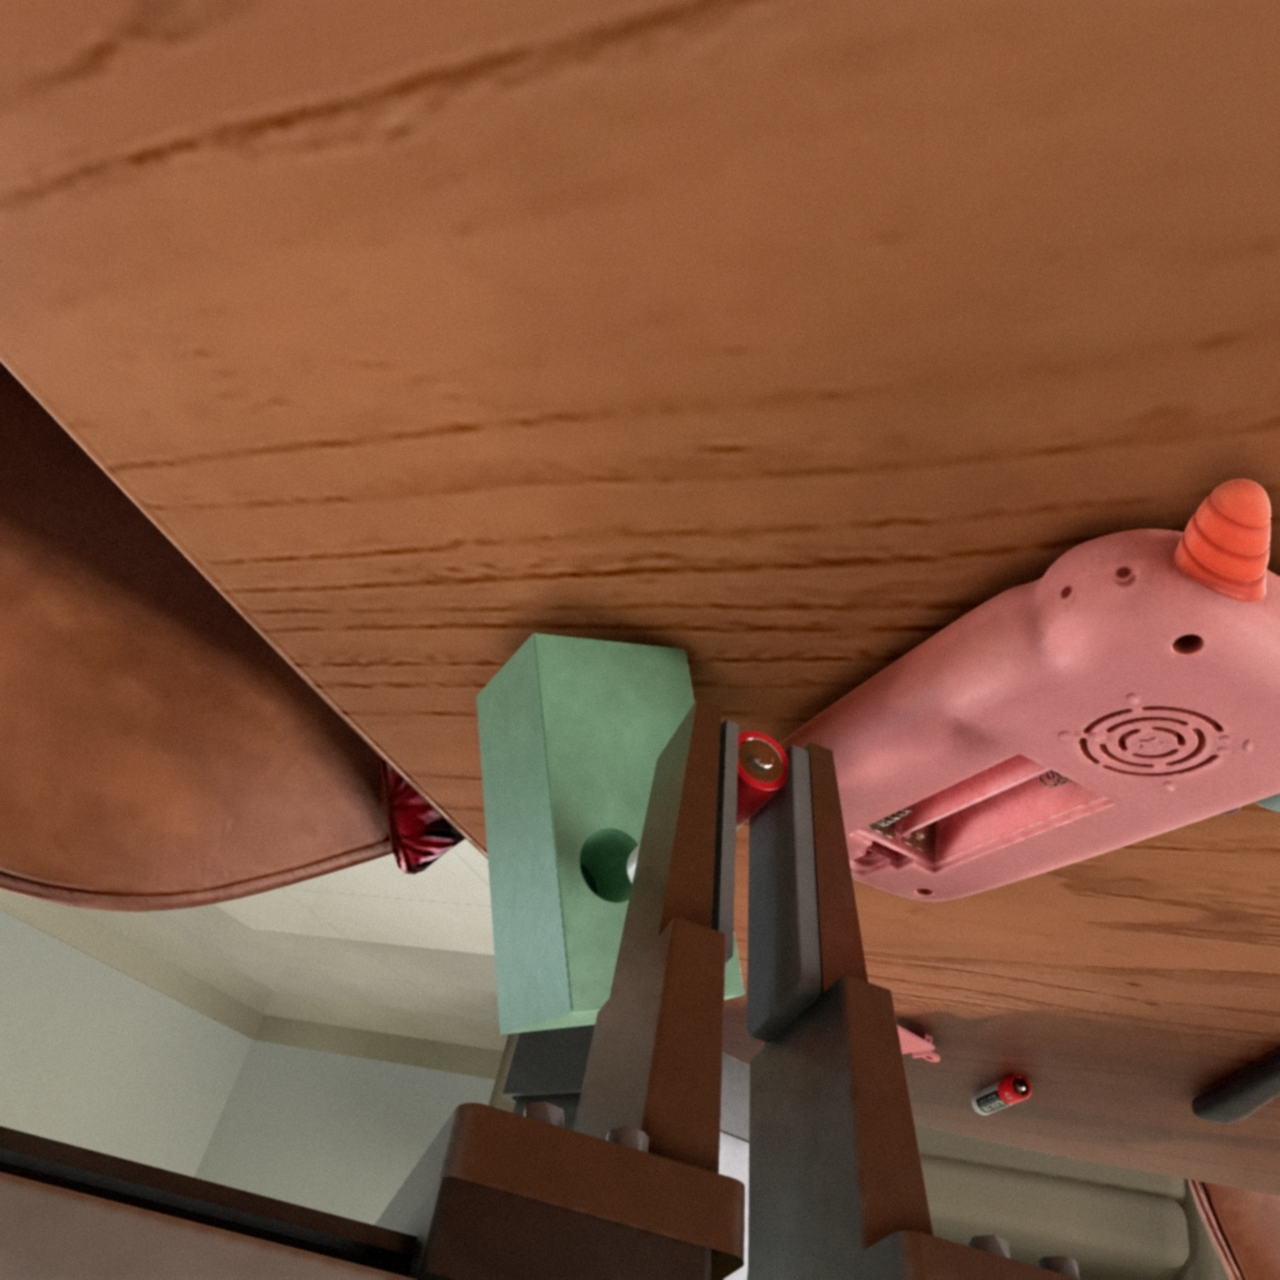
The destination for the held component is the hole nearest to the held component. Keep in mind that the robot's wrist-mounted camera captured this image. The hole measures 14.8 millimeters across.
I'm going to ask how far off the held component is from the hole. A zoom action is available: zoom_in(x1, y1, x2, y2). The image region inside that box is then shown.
zoom_in(540, 780, 760, 1000)
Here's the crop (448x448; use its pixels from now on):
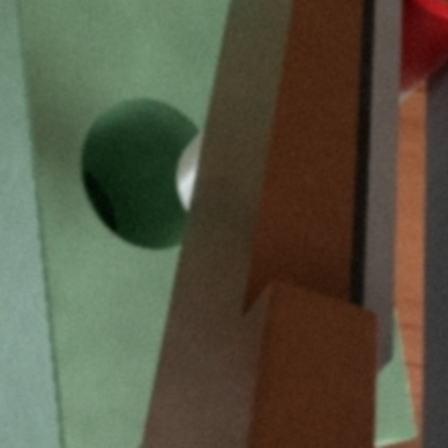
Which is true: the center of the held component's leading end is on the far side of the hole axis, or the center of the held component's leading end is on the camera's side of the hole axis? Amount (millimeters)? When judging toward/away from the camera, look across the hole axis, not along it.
2.2 mm to the camera's side
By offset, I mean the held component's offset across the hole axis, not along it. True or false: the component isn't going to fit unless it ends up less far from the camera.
False
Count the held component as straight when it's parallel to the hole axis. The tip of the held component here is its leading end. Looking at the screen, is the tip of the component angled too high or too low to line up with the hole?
Too low
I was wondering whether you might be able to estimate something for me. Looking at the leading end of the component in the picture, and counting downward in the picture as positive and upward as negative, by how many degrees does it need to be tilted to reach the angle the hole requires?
-10°
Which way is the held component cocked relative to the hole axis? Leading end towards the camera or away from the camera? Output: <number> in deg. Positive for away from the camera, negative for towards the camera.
1
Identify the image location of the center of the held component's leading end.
(227, 188)
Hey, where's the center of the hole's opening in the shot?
(150, 172)
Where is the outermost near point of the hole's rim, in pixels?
(90, 203)
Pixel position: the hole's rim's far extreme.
(207, 143)
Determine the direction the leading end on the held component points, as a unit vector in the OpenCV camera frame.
[-0.37, 0.57, 0.73]
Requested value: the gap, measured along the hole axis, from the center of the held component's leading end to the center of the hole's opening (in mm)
14.5
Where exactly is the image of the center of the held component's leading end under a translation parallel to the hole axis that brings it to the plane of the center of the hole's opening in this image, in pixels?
(154, 225)
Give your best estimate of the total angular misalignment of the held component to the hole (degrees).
10
